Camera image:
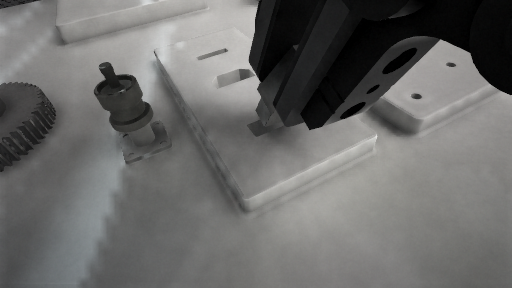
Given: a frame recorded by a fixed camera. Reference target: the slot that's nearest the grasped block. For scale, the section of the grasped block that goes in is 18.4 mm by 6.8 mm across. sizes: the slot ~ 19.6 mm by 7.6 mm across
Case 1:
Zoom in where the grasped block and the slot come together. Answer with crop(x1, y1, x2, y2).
crop(190, 60, 320, 190)
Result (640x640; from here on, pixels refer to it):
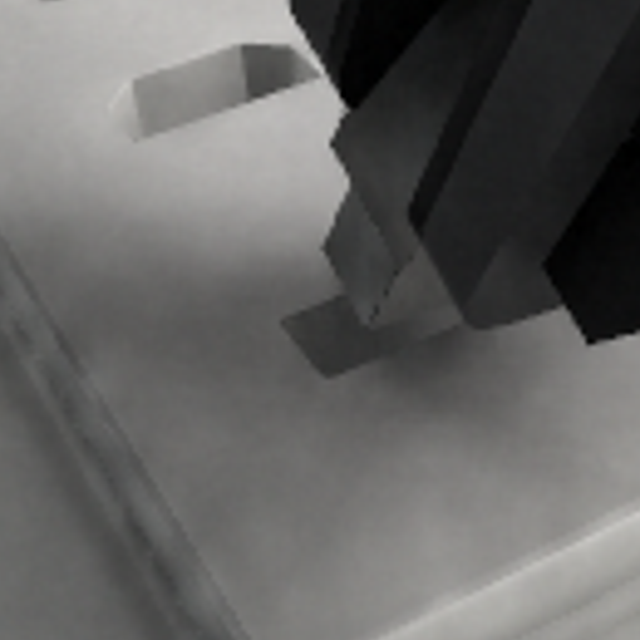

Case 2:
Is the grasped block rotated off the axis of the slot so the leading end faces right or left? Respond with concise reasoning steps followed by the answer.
Leading end at (459, 255)
10 mm back along its center line: (512, 165)
If it were straight, that would be at (456, 130)
The difference has a component of 54.2 px right
At about 16.03 px/mm, that's 54.2 / 16.03 = 3.4 mm
Its tail end leans asin(3.4 / 10) = 20° that way, so its leading end points left
Final answer: Left

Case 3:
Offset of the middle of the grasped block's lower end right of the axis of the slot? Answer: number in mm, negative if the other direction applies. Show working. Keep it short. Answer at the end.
Leading end at (459, 255), slot at (418, 299)
Gap along the axis ≈ 5.9 mm
Pushed straight in, it lands at (460, 321)
Its miss has a component of 40.9 px right
Scale that way ≈ 13.85 px/mm
Offset = 40.9 / 13.85 = 3.0 mm
Final answer: 3.0

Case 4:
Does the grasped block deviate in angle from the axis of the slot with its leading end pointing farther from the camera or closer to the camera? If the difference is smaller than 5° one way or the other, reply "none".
Farther

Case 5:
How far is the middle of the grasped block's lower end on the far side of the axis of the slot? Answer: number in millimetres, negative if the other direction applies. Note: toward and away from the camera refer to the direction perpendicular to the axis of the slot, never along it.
-2.6

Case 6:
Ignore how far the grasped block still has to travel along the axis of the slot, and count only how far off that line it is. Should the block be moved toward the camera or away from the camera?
away from the camera
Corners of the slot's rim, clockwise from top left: (277, 319), (502, 228), (559, 279), (325, 378)
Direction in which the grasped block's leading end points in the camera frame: [-0.25, 0.46, 0.85]
